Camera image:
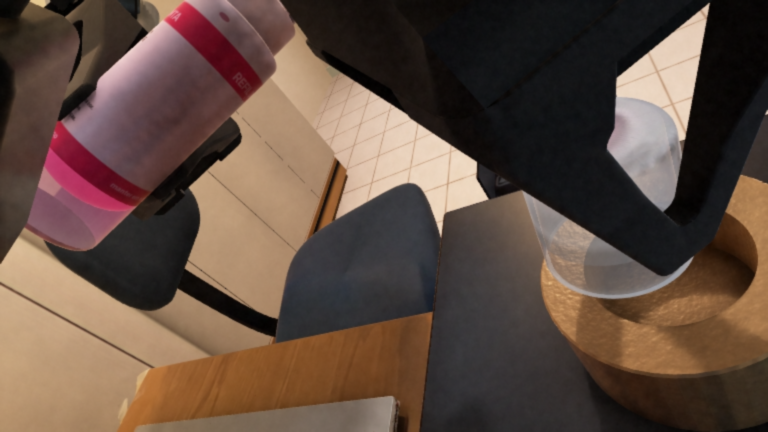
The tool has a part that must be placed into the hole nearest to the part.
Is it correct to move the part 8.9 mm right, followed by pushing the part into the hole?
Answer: No. Tilt the part's top 7 deg left and 3 deg to the near side, pivoting on its bottom. Then make that move, and slide it straight in.
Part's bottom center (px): (614, 244)
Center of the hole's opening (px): (662, 258)
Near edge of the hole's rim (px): (692, 323)
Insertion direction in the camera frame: [0.55, 0.63, 0.55]
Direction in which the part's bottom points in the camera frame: [0.44, 0.70, 0.56]
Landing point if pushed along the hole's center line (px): (625, 266)
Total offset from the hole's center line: 9.0 mm
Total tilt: 8 deg
